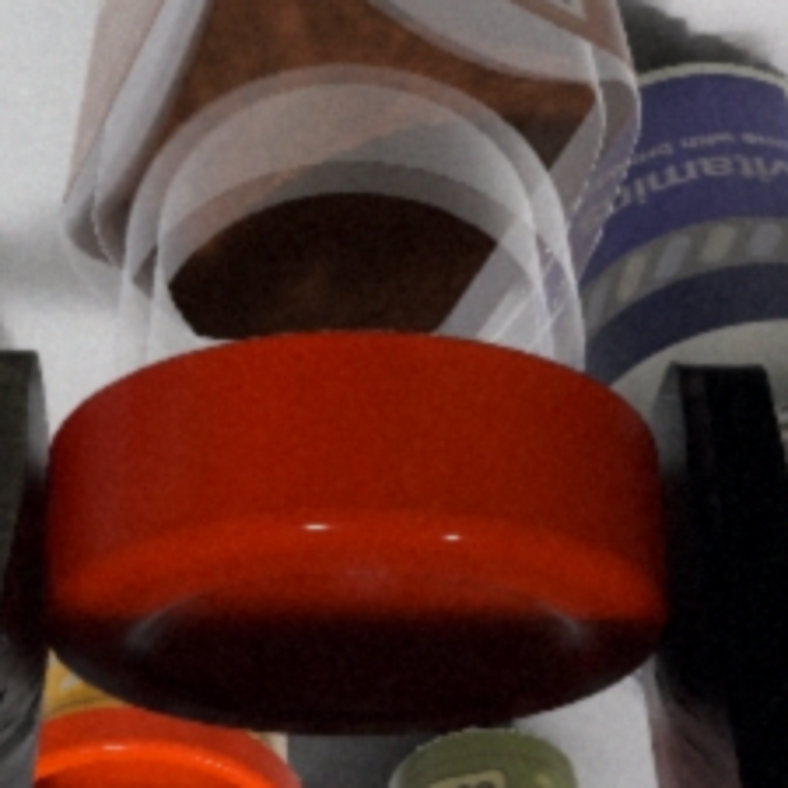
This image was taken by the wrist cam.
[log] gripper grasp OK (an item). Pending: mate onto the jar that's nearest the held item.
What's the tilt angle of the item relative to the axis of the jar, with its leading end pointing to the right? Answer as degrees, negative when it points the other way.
1
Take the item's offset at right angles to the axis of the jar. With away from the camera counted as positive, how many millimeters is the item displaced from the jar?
-3 mm
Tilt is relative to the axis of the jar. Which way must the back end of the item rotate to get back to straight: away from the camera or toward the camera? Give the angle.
Toward the camera, 24°
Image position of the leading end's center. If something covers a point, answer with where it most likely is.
[353, 473]
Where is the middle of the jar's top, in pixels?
[350, 367]
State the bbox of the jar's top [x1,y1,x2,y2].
[115, 164, 584, 538]
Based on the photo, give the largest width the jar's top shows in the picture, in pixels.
470 px
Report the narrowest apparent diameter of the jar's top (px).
373 px
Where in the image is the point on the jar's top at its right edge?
[587, 361]
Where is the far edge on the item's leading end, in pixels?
[358, 582]
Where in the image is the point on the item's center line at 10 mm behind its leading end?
[354, 601]
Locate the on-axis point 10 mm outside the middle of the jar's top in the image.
[352, 447]
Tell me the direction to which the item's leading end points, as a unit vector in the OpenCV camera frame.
[-0.01, -0.91, 0.41]
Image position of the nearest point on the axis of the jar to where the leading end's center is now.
[354, 503]
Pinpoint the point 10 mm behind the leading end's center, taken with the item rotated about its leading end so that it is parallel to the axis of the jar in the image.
[356, 569]
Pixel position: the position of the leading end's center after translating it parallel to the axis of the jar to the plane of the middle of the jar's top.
[349, 338]
